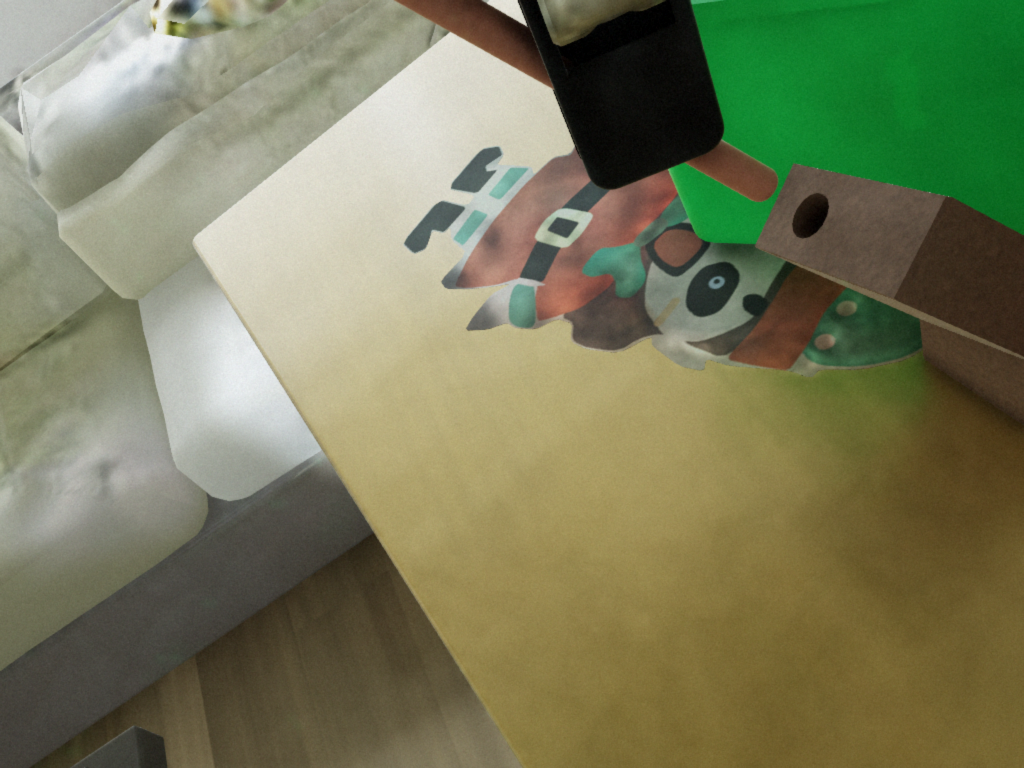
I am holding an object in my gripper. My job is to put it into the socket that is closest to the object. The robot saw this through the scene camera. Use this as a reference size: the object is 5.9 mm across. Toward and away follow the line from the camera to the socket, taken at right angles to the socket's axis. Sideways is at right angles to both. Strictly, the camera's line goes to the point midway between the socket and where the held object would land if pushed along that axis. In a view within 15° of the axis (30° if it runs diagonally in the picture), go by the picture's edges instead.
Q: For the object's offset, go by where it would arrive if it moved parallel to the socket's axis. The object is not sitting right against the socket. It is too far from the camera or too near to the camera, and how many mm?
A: Too far from the camera, by 5.0 mm.
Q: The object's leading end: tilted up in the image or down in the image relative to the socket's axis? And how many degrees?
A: 4° down
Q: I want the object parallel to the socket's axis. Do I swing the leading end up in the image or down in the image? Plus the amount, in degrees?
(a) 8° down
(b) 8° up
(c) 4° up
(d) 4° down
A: c
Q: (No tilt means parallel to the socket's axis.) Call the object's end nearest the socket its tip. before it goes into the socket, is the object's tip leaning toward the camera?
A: yes
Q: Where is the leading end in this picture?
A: [770, 189]
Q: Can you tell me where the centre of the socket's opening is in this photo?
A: [810, 215]
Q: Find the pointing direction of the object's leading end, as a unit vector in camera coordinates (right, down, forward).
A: [0.87, 0.36, 0.34]
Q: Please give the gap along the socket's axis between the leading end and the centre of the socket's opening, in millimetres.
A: 6.0
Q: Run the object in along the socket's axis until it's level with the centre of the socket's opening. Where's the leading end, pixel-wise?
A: [796, 202]
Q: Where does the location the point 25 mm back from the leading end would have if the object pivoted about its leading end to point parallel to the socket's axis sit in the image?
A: [652, 133]
